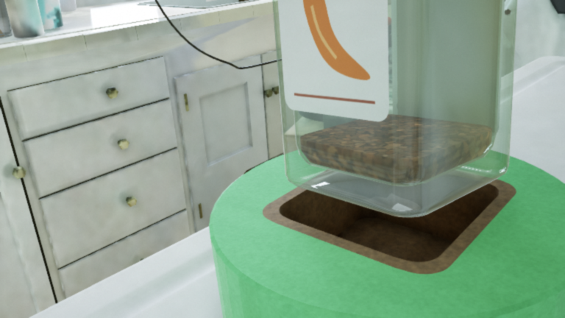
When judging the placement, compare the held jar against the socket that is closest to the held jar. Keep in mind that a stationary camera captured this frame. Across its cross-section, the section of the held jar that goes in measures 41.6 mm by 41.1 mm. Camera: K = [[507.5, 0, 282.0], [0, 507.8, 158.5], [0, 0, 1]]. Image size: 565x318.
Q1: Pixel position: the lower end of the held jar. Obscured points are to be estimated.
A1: [394, 180]

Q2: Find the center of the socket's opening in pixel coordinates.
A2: [388, 199]

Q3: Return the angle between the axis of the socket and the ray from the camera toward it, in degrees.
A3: 63 degrees

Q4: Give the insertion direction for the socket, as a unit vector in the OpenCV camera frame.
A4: [0.08, 0.92, 0.38]

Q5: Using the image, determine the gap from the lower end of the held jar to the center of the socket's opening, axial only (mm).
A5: 4.7 mm

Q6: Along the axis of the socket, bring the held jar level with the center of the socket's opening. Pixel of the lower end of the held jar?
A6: [394, 196]

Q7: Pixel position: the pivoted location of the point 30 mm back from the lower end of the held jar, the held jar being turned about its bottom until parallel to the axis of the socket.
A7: [394, 58]

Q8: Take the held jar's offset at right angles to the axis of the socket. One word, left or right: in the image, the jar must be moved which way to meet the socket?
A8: left

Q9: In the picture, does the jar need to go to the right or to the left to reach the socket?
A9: It needs to go to the left.

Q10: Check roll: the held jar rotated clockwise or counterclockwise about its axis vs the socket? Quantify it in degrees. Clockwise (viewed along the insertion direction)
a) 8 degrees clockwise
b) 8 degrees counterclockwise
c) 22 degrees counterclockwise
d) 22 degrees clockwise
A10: a

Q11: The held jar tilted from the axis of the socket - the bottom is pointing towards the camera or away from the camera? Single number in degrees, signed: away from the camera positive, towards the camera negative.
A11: -7

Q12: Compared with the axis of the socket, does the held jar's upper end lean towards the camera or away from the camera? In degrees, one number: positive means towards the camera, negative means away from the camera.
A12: -7

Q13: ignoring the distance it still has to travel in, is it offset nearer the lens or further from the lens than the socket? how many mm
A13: further from the lens, 1.5 mm

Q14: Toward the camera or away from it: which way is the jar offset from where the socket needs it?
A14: Away
